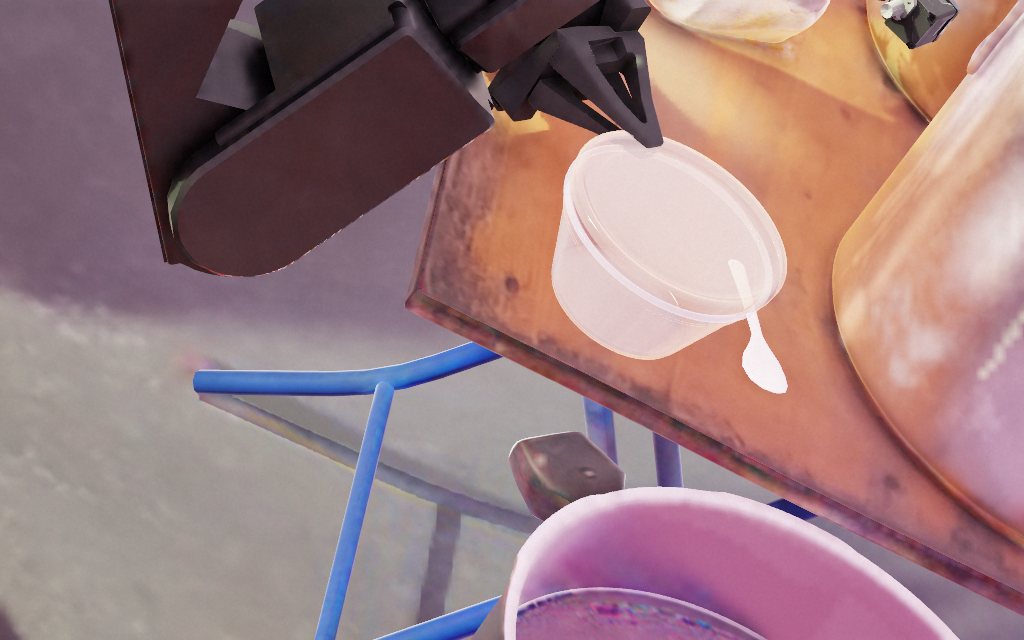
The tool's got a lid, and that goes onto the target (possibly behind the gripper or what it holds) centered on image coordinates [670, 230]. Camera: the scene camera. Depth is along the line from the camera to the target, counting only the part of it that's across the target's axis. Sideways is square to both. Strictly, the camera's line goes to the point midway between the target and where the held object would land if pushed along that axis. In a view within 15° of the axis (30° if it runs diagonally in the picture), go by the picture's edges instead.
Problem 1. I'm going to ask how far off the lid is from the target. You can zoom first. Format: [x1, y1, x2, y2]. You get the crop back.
[440, 120, 810, 490]
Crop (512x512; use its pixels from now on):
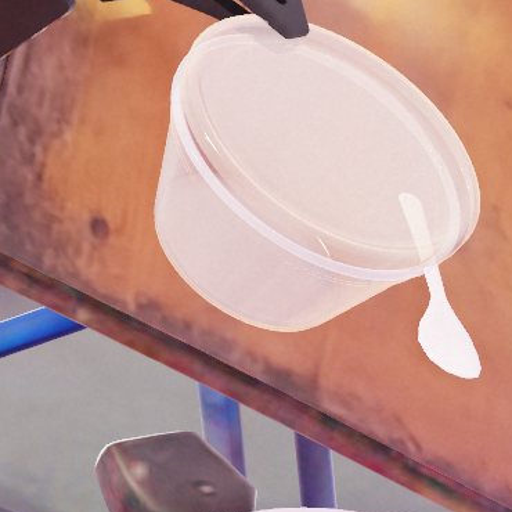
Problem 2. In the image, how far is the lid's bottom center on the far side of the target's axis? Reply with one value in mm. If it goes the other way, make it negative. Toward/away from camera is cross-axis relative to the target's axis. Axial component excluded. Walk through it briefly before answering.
Bottom at x=326, y=146, target at x=319, y=152
Gap along the axis ≈ 3.3 mm
Pushed straight on, it lands at x=322, y=151
Its miss has a component of 2.8 px farther from the camera
Scale that way ≈ 1.3 px/mm
Offset = 2.8 / 1.3 = 2.2 mm
Final answer: 2.2
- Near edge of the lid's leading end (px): x=271, y=222
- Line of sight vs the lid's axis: 57°
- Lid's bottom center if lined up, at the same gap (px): x=323, y=147
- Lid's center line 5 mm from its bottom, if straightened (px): x=332, y=138
